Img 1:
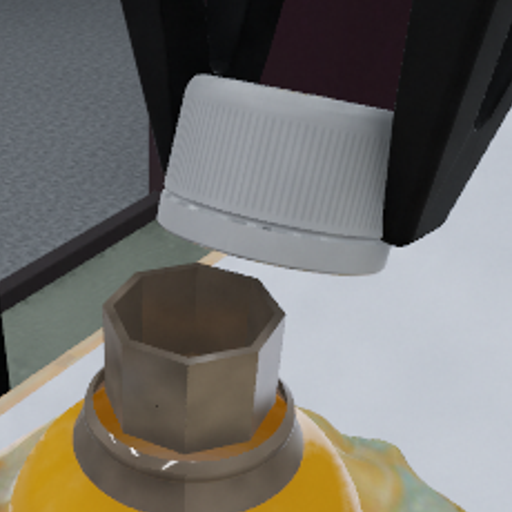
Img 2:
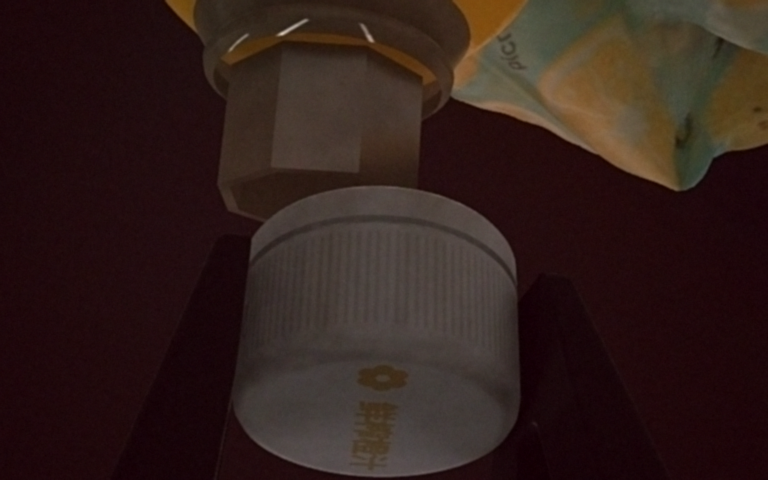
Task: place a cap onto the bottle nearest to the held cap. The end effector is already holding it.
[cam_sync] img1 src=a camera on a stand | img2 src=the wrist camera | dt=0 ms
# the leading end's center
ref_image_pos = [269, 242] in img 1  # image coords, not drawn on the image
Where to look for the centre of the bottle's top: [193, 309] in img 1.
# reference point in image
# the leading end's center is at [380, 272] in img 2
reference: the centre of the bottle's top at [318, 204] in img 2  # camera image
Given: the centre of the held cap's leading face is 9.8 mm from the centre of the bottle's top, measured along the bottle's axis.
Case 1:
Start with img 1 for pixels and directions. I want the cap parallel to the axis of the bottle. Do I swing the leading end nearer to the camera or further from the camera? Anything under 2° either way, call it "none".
further
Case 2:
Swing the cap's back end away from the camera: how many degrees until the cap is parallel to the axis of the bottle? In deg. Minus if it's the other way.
-19.0
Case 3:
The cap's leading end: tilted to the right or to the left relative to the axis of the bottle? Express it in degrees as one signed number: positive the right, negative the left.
-8.5
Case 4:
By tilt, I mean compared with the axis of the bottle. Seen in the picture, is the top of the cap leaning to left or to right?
right
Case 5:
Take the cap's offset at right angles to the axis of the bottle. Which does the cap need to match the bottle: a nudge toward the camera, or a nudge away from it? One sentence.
It needs a nudge toward the camera.
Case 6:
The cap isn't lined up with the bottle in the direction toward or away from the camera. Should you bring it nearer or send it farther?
Nearer
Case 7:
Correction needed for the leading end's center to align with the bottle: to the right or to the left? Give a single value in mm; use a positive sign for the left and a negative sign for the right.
9.7
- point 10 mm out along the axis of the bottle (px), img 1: [196, 246]
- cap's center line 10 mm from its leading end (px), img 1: [287, 168]
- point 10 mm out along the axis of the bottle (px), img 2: [312, 281]
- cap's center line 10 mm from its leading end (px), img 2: [377, 346]
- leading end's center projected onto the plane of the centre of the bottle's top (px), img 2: [385, 192]
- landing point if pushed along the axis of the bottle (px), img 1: [262, 303]
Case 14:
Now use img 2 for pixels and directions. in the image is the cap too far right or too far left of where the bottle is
too far right
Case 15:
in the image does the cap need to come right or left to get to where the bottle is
left
